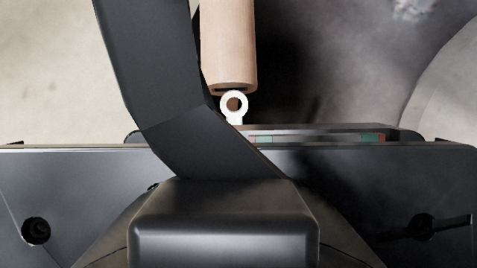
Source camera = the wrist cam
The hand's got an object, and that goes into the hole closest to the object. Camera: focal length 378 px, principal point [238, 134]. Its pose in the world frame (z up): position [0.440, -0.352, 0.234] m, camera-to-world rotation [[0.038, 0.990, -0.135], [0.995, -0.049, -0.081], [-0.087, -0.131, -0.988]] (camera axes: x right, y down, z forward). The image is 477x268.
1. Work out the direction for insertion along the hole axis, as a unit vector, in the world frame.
[-1.00, 0.00, 0.00]
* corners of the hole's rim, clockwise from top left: [213, 88], [245, 87], [245, 90], [214, 91]
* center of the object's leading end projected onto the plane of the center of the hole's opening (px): [233, 86]
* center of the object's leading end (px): [233, 90]

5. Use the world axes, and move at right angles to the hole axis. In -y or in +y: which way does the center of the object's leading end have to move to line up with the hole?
-y

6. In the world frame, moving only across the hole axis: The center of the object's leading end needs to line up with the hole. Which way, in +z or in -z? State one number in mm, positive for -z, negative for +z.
5.0
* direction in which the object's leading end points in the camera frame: [-0.02, -0.97, -0.24]
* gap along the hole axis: 1.7 mm
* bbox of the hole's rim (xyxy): [213, 87, 245, 91]
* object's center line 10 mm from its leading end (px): [234, 112]

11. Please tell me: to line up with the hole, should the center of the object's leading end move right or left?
left
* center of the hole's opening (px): [229, 89]

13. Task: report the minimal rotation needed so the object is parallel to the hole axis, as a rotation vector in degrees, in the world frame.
[0, -21, 3]

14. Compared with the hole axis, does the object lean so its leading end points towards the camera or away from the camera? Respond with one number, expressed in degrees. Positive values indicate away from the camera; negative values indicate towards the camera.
-21

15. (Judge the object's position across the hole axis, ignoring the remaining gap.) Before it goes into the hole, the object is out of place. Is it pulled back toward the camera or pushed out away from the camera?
Pulled back

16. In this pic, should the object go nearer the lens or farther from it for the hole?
Farther

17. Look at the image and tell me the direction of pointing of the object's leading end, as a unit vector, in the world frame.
[-0.93, 0.05, 0.36]
